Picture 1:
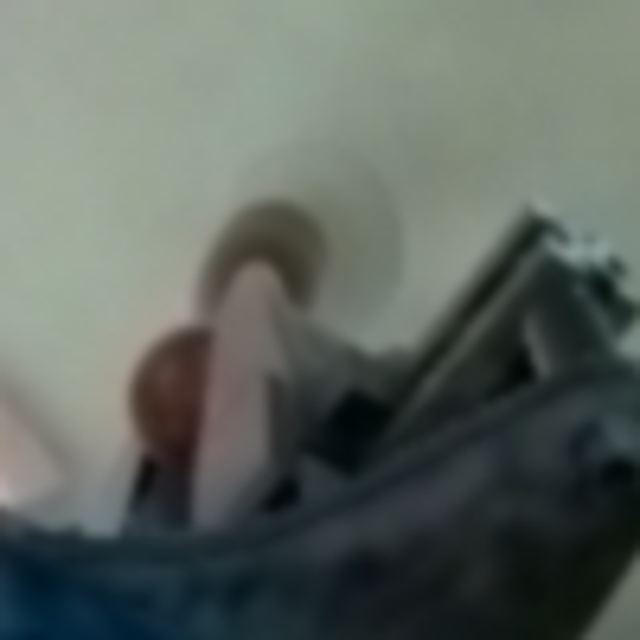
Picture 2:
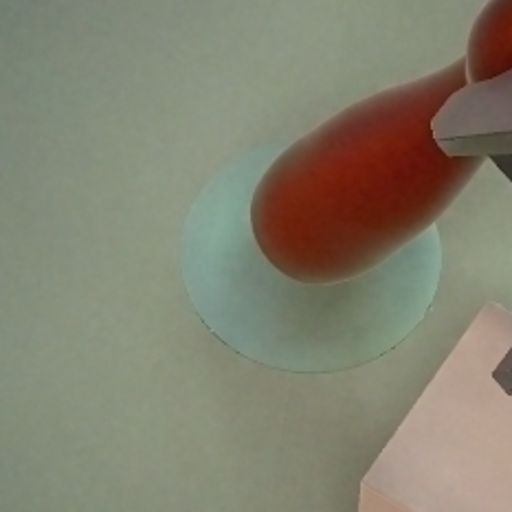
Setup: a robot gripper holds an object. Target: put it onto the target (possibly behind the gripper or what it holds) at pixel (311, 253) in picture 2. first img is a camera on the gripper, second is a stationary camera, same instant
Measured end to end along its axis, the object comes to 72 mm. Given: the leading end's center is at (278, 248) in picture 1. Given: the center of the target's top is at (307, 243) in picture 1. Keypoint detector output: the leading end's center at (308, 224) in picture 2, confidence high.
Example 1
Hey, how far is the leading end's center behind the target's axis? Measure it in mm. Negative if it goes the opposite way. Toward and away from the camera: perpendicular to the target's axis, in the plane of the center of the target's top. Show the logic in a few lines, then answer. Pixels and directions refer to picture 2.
Picture 2: leading end at (308, 224), target at (311, 253)
Picture 1: leading end at (278, 248), target at (307, 243)
Let g be the gap along the axis, d the offset away from picture 2's camera, and s the offset to the right in picture 2
s ≈ -0.6 mm
In picture 2 it looks 3.7 mm out along the axis: 0.45 g + 0.89 d = 3.7
In picture 1 it looks 4.7 mm out along the axis: 0.53 g - 0.31 d - 0.79 s = 4.7
Solving: g = 8.0 mm, d = 0.1 mm
Final answer: 0.1
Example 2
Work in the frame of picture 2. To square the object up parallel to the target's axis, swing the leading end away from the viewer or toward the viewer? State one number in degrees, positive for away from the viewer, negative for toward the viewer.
-6
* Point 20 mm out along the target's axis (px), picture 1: (239, 259)
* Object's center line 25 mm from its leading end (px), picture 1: (253, 297)
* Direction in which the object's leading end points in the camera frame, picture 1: [0.23, -0.18, 0.96]
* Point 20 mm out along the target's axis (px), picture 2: (315, 180)
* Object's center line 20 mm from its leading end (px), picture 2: (378, 173)
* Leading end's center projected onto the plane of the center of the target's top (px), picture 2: (307, 252)
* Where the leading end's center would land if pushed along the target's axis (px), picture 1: (304, 242)
